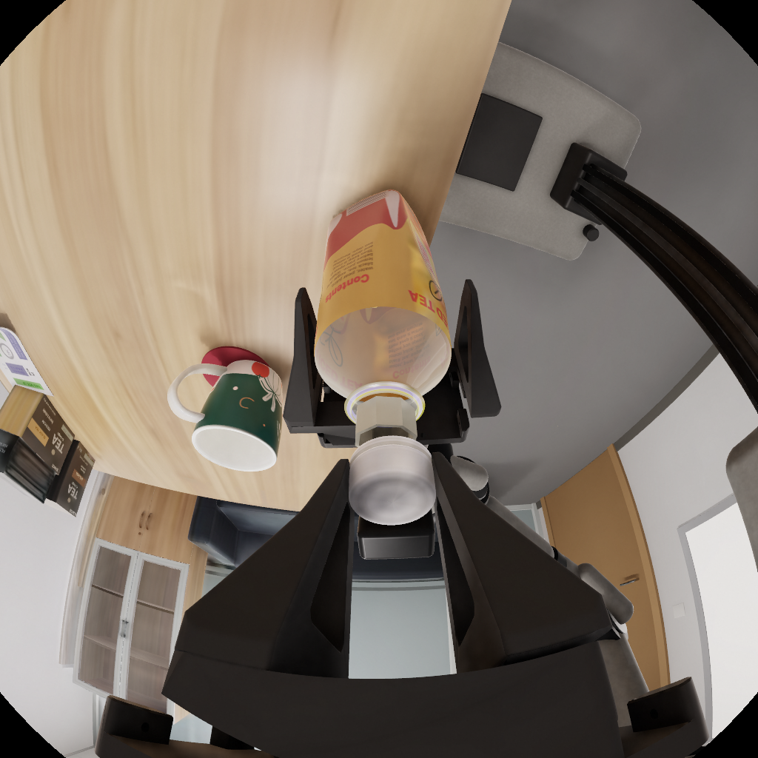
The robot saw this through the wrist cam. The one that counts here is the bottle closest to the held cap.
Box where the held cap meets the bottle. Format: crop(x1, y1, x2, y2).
crop(320, 380, 480, 540)
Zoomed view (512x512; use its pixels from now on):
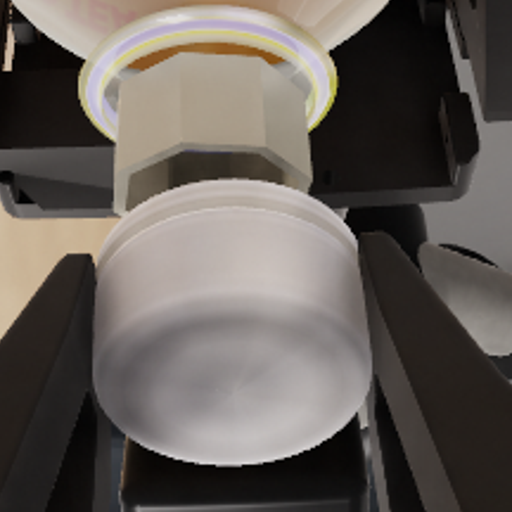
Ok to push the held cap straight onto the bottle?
No. Swing the held cap's rear end 18° away from the viewer, pivoting on its leading end. Move the held cap 0.2 cm to the left. Then slide it straight on.
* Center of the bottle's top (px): (210,196)
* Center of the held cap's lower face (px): (229,280)
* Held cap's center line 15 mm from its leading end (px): (233,384)
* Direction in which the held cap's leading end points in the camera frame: [0.00, -0.51, 0.86]
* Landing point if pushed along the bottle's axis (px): (226,196)
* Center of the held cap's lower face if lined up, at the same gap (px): (213,280)
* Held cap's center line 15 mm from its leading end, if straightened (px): (233,406)
